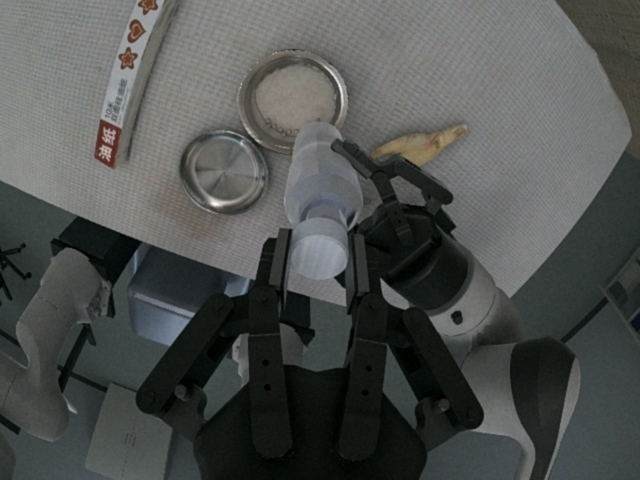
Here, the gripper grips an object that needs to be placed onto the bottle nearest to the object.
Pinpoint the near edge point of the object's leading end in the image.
(317, 217)
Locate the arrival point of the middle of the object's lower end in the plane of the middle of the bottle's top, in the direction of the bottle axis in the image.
(319, 230)
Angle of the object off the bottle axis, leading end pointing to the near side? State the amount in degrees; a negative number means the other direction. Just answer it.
2
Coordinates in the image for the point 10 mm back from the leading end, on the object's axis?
(319, 252)
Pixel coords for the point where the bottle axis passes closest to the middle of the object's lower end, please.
(327, 243)
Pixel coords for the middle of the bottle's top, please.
(326, 233)
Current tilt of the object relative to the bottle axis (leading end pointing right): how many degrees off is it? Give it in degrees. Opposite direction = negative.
4
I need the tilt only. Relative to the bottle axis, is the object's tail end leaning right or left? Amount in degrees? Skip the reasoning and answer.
4° left
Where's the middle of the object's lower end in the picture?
(319, 240)
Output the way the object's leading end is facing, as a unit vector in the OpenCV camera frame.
[0.03, -0.63, 0.77]
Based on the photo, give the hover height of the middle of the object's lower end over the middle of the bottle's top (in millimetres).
9.6
